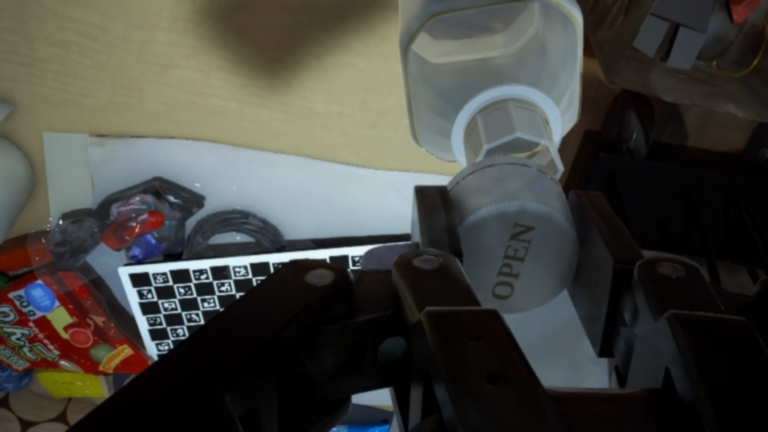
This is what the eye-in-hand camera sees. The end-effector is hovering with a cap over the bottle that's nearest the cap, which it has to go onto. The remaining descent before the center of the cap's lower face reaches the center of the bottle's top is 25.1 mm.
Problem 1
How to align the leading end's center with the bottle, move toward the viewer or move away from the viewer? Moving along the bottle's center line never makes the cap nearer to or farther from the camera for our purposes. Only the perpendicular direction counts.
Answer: Away

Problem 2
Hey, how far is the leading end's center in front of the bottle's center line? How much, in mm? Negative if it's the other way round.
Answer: 7

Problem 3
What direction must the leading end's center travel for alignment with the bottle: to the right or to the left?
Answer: Right

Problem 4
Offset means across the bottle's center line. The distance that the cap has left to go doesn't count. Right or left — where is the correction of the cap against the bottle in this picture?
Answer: Right

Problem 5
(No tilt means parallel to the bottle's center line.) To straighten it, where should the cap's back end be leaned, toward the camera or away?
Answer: It should be leaned away from the camera.

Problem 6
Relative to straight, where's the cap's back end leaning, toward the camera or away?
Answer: It's leaning toward the camera.

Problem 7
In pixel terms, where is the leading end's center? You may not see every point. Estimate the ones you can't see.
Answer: [500, 213]

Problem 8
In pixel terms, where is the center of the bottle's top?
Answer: [516, 172]

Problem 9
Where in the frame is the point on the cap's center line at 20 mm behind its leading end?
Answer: [512, 259]

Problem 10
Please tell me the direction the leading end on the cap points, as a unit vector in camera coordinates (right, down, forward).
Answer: [0.01, -0.50, 0.86]

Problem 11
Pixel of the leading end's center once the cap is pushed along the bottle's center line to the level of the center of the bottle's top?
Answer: [488, 157]

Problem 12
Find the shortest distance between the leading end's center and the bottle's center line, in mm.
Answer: 10 mm
